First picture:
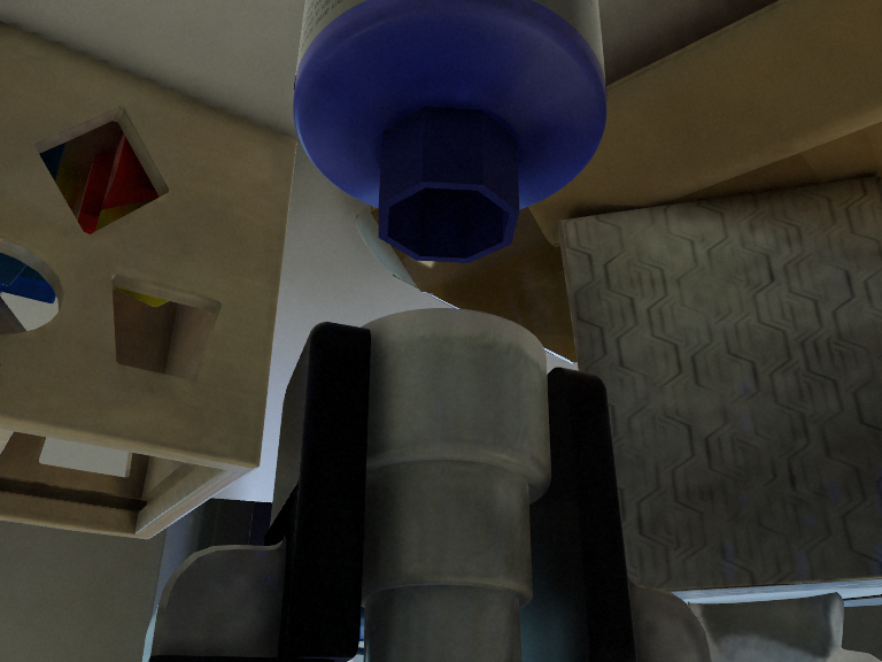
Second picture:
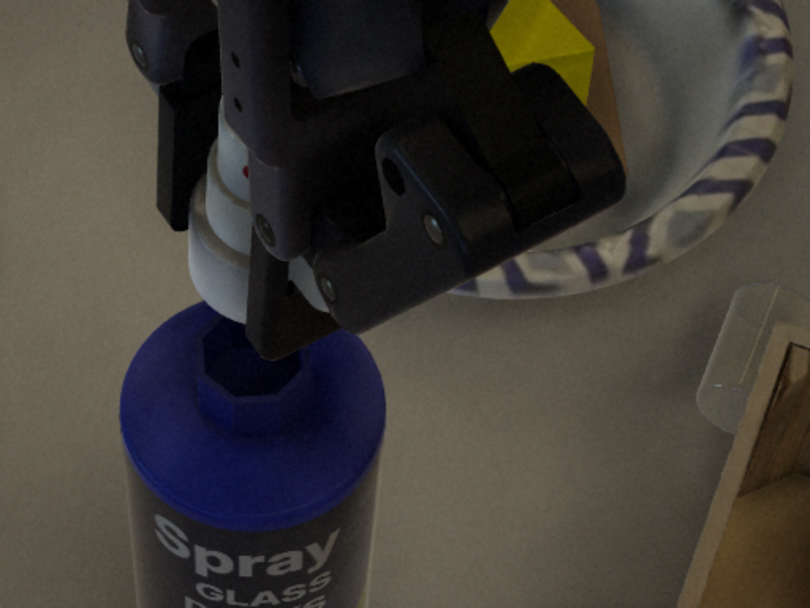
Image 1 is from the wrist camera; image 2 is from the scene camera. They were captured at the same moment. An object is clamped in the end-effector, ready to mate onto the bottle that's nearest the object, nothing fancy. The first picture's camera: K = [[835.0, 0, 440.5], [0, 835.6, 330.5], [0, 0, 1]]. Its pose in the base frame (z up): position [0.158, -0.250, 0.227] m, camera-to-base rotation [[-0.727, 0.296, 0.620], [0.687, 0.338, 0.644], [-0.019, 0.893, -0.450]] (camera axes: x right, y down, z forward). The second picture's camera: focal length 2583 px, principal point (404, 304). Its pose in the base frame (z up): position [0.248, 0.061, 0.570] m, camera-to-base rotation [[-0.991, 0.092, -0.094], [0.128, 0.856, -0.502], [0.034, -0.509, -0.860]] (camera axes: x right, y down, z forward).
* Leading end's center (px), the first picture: (441, 359)
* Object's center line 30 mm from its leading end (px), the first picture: (440, 591)
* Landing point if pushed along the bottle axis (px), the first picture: (445, 206)
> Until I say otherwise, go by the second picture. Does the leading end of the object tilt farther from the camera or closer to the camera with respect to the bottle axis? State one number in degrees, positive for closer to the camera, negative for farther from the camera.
2
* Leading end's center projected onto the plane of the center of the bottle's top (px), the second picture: (268, 332)
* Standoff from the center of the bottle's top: 24.7 mm
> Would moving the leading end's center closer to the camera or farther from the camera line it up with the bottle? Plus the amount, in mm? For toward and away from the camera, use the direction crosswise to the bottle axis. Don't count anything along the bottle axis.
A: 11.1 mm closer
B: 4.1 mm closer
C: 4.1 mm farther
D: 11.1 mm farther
B
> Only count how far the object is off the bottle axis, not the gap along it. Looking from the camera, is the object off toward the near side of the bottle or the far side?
Far side
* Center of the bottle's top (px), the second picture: (252, 352)
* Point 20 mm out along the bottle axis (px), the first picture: (444, 344)
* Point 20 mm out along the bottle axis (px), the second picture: (250, 296)
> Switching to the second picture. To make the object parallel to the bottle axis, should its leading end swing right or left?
Right
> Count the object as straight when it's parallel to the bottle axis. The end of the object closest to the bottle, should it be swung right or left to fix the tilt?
It should be swung right.
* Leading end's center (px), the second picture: (266, 262)
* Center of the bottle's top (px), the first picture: (446, 225)
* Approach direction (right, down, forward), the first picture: [0.02, -0.89, 0.45]
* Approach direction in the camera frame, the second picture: [-0.03, 0.51, 0.86]
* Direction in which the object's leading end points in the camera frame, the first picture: [0.01, -0.87, 0.49]
